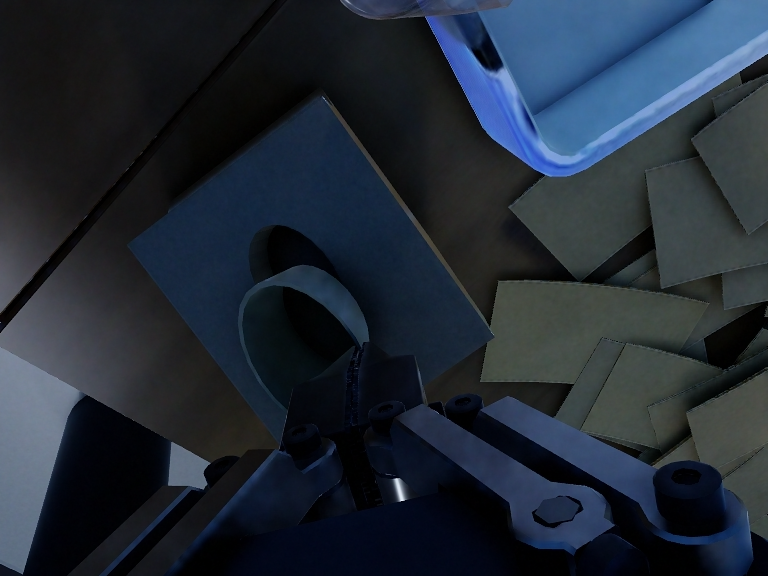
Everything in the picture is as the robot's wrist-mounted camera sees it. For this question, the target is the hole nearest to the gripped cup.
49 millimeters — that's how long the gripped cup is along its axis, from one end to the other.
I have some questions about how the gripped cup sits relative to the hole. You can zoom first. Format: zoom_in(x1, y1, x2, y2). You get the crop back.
zoom_in(180, 80, 510, 410)
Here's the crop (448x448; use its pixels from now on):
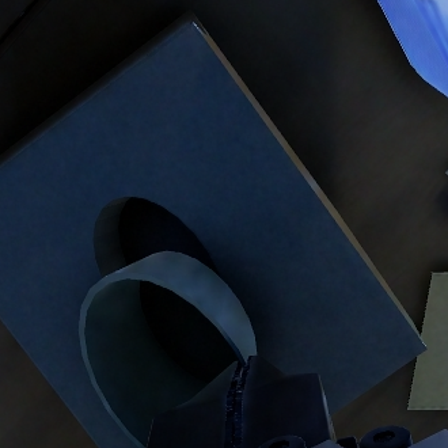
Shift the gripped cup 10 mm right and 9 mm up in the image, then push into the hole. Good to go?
No. That move goes the wrong way. Tilt the gripped cup's rear end 3° up in the image, pivoting on its leading end. Move the gripped cup 10 mm left and 9 mm up in the image. Then guide it straight in.
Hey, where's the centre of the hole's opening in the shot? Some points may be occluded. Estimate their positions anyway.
x=160, y=275
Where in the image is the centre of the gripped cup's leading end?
x=197, y=319
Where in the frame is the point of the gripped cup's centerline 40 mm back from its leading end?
x=176, y=369
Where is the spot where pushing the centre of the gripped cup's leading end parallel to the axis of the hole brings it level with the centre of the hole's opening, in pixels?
x=202, y=312
